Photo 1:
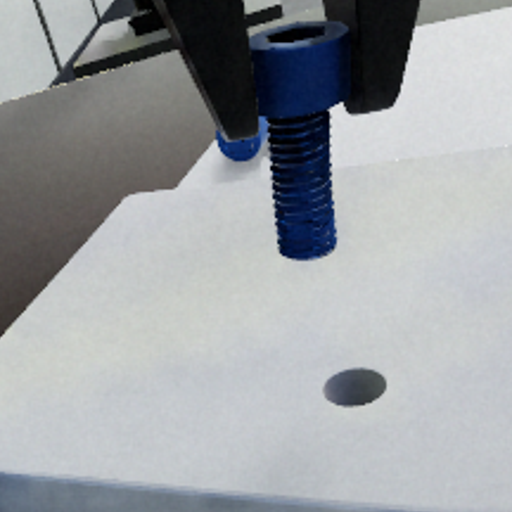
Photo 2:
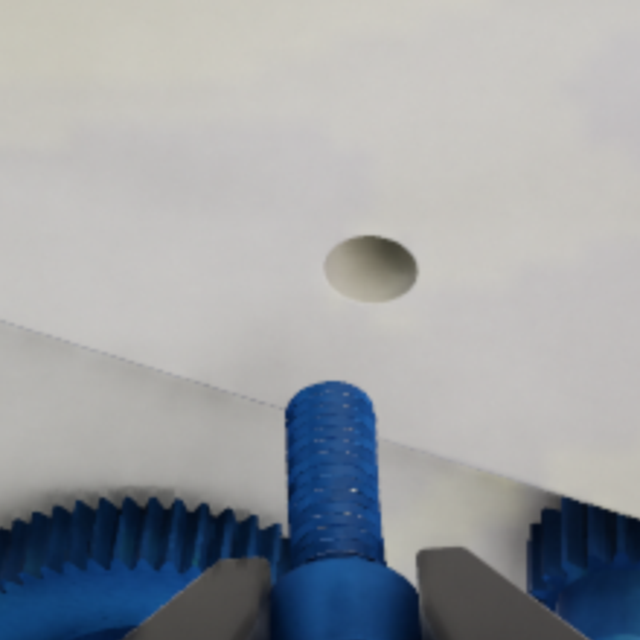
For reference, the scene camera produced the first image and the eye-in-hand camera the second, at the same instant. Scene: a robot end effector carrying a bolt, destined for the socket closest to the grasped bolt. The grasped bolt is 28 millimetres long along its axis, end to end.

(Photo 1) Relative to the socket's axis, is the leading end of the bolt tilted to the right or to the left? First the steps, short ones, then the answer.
Leading end at (307, 249)
20 mm back along its center line: (298, 102)
If it were straight, that would be at (278, 106)
The difference has a component of 20.4 px to the right
At about 8.49 px/mm, that's 20.4 / 8.49 = 2.4 mm
Its rear end leans asin(2.4 / 20) = 7° that way, so its leading end points to the left
Answer: Left

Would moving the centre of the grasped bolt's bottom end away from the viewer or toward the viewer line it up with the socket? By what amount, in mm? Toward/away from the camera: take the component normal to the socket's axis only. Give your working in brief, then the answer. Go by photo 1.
Photo 1: leading end at (307, 249), socket at (354, 386)
Photo 2: leading end at (330, 411), socket at (370, 271)
Let g be the gap along the axis, d the offset away from photo 1's camera, and s the offset to the right in photo 1
s ≈ -2.6 mm
In photo 1 it looks 19.3 mm out along the axis: 0.79 g + 0.61 d + 0.01 s = 19.3
In photo 2 it looks 12.4 mm out along the axis: 0.69 g - 0.72 d + 0.01 s = 12.4
Solving: g = 21.7 mm, d = 3.6 mm
Answer: Toward, 3.6 mm
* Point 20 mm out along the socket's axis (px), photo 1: (331, 268)
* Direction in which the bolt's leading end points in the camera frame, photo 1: [0.19, 0.83, 0.53]
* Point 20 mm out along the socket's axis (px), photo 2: (357, 427)
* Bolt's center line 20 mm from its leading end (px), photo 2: (342, 602)
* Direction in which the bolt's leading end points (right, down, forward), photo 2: [-0.02, -0.72, 0.69]
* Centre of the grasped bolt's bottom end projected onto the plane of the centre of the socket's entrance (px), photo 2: (346, 241)
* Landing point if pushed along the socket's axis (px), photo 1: (333, 374)
